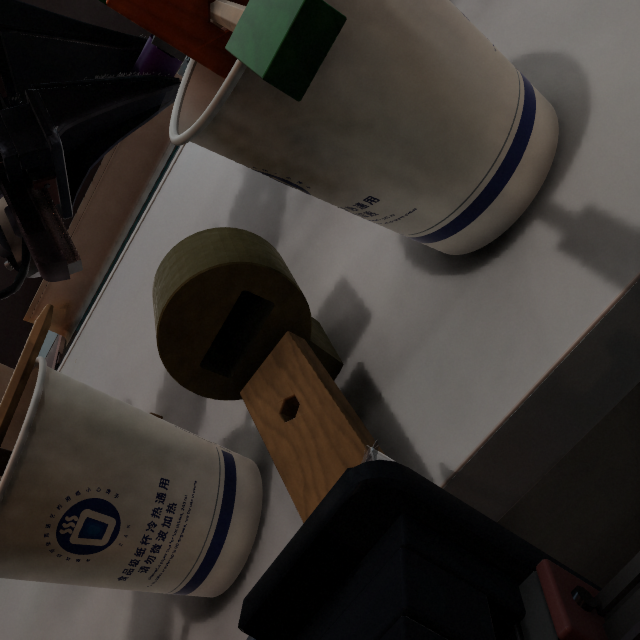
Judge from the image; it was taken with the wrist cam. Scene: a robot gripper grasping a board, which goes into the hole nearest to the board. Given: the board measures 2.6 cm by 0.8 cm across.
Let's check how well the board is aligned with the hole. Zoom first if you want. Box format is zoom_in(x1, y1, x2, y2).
zoom_in(120, 270, 400, 550)
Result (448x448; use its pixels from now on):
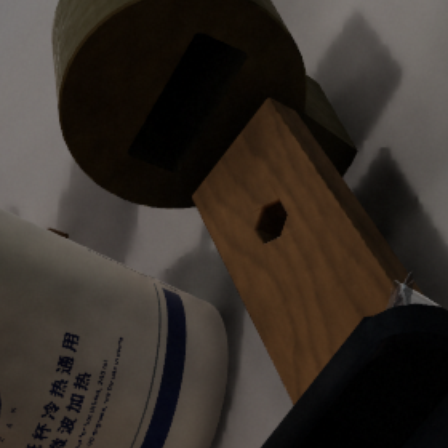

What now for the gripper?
Swing the board's rear end 6° to the left and 7° nearer to the camera, pivoting on its leading end. Turn it 7° anticlockwise, as seen from its rear end. Move the board 7.1 mm to the left and 10.0 mm nearer to the camera. Then guide it straight in.

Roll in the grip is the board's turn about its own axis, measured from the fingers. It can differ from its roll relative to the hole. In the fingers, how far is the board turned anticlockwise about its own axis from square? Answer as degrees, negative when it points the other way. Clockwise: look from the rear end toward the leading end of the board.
-5

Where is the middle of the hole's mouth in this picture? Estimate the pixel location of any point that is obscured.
(187, 104)

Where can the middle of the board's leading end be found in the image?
(243, 153)

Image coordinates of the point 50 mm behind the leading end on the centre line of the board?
(345, 327)

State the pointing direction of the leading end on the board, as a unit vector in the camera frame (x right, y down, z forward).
[-0.38, -0.51, 0.77]

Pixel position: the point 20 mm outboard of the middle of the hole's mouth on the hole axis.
(203, 155)

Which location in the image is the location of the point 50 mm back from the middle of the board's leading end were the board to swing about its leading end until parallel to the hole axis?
(305, 314)
